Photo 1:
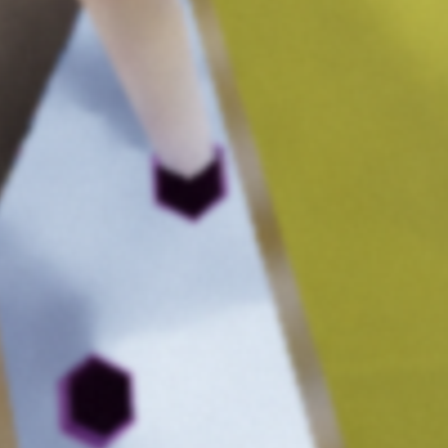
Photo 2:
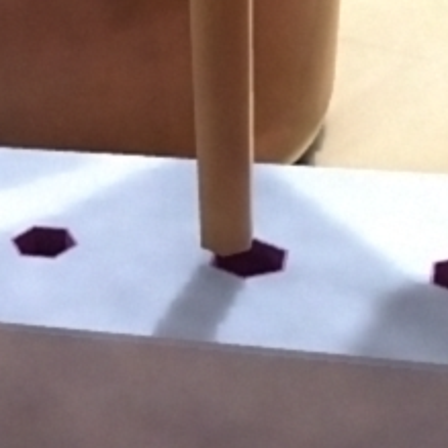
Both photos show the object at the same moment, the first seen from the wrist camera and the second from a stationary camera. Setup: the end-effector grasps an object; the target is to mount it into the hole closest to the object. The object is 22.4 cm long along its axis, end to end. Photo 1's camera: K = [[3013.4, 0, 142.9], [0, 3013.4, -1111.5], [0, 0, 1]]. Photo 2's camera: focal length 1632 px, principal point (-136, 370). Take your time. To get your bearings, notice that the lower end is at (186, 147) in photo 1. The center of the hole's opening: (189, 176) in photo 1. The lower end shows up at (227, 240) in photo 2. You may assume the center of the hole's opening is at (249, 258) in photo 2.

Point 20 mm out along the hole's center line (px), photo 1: (191, 166)
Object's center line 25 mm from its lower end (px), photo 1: (172, 107)
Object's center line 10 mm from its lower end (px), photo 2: (224, 140)
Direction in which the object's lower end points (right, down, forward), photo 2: [0.16, 0.78, 0.61]
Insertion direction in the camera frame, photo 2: [0.10, 0.82, 0.57]
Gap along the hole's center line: 2.2 mm
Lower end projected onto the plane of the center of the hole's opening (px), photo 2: (226, 262)
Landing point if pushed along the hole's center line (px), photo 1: (186, 148)

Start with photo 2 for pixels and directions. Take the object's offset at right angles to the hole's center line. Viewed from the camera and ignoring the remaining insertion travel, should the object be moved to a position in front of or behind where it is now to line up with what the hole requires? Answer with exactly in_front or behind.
behind

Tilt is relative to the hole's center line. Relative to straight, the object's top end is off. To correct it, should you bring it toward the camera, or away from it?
away

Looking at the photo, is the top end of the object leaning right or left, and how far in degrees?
Left, 3°

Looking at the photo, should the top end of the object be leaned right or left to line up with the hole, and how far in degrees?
Right, 3°

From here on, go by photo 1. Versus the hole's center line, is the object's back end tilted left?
Yes

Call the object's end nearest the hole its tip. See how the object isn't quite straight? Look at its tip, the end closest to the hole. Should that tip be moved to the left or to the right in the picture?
Left
